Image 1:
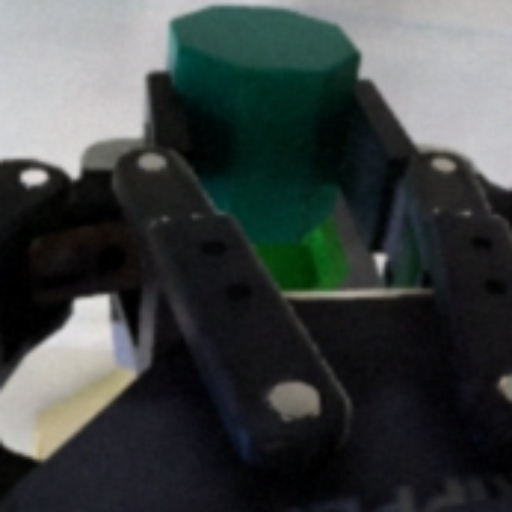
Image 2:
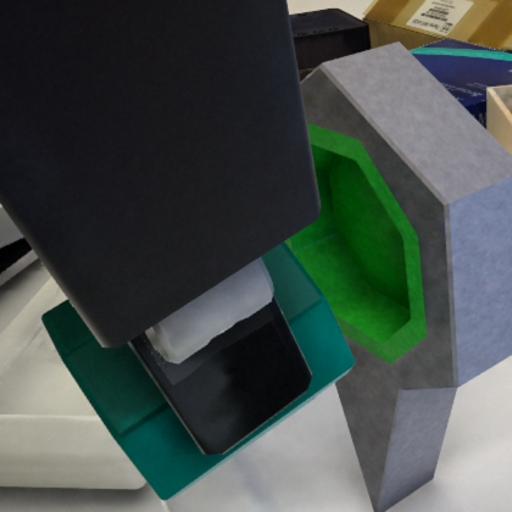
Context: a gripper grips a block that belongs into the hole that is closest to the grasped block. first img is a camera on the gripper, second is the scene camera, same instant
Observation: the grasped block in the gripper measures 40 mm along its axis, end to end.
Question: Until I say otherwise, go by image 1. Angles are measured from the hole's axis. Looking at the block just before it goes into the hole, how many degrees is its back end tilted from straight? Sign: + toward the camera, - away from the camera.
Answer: -15°

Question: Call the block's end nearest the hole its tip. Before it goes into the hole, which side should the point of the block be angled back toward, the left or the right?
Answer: It should be angled back toward the right.

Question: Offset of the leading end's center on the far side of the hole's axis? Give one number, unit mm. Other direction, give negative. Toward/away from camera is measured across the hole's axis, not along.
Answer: 5.0

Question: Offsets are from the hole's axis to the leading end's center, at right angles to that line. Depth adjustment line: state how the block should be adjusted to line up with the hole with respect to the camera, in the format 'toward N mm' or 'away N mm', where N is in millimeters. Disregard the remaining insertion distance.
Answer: toward 5.0 mm
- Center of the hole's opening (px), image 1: [241, 248]
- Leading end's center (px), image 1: [245, 198]
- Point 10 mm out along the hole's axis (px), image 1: [244, 220]
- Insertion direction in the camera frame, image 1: [0.03, 0.78, 0.63]
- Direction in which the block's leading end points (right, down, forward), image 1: [-0.05, 0.91, 0.41]
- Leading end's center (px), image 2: [292, 289]
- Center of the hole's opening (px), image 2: [341, 246]
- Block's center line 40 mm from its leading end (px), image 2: [106, 413]
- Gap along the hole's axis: 11.8 mm
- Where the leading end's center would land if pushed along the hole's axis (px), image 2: [341, 266]
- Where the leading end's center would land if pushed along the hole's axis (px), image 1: [242, 232]

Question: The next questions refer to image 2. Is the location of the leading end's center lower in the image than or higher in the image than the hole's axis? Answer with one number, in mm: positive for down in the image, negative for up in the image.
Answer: 3.6

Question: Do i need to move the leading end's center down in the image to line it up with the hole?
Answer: No
